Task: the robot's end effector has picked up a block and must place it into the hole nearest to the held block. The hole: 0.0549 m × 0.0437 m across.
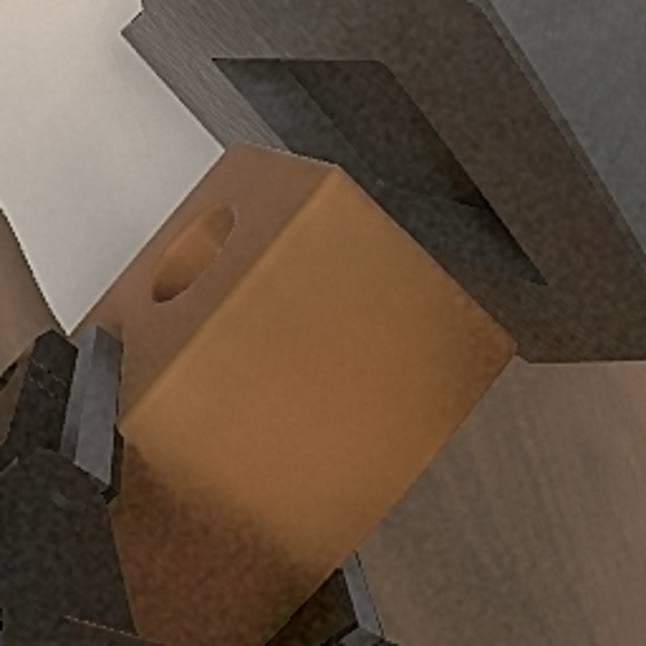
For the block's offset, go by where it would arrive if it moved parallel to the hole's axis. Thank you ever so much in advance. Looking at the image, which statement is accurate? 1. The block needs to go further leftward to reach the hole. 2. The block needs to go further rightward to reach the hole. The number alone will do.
1
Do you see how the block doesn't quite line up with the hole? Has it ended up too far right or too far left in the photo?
It's ended up too far right.
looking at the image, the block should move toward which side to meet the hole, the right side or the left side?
the left side
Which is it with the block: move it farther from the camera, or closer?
Move it closer to the camera, 11 mm.
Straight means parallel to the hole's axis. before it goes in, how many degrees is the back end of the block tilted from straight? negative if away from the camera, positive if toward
-5.4°
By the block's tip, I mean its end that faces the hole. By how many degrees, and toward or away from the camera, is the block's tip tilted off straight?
5.4 degrees, toward the camera.
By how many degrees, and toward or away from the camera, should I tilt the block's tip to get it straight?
5.4 degrees, away from the camera.
